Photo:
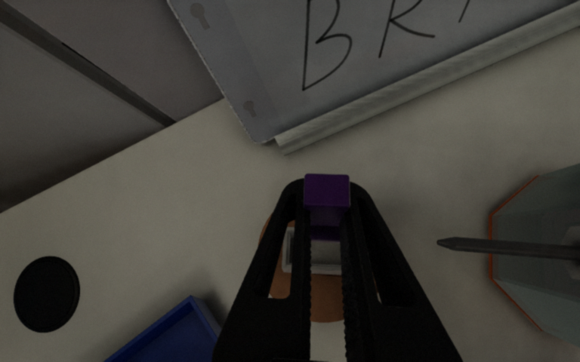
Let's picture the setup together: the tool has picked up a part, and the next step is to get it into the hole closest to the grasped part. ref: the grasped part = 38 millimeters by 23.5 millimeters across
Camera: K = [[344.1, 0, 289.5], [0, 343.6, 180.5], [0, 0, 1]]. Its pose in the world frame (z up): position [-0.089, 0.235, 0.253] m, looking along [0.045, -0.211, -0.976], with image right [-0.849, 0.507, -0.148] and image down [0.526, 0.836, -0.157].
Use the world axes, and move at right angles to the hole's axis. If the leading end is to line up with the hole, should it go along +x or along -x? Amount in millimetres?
-x, 1.3 mm
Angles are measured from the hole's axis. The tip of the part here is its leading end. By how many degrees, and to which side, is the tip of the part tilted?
6° to the left
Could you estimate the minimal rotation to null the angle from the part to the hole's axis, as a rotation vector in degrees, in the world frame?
[-8, 12, 0]
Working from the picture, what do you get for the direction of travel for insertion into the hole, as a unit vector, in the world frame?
[0.00, 0.00, -1.00]
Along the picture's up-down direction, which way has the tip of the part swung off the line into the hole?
Downward
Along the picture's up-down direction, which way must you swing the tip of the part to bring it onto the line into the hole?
Upward
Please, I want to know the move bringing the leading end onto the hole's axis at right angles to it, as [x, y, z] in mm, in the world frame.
[-1.3, 1.5, 0.0]
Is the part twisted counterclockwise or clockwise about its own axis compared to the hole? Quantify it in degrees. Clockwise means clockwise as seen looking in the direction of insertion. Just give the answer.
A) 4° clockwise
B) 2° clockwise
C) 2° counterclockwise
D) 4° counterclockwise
D
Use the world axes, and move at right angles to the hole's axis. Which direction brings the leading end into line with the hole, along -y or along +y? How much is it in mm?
+y, 1.5 mm
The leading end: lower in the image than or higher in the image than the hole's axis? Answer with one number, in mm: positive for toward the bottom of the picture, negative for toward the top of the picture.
-0.6
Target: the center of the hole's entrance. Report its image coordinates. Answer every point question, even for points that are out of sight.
[320, 254]
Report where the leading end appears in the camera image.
[316, 253]
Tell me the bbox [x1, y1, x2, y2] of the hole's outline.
[287, 231, 354, 278]
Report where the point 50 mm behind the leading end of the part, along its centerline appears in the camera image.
[320, 233]
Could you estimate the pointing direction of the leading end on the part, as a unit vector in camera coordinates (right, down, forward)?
[0.04, 0.38, 0.92]
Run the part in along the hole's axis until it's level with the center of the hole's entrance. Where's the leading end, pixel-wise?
[317, 253]
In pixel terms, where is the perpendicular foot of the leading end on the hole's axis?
[320, 254]
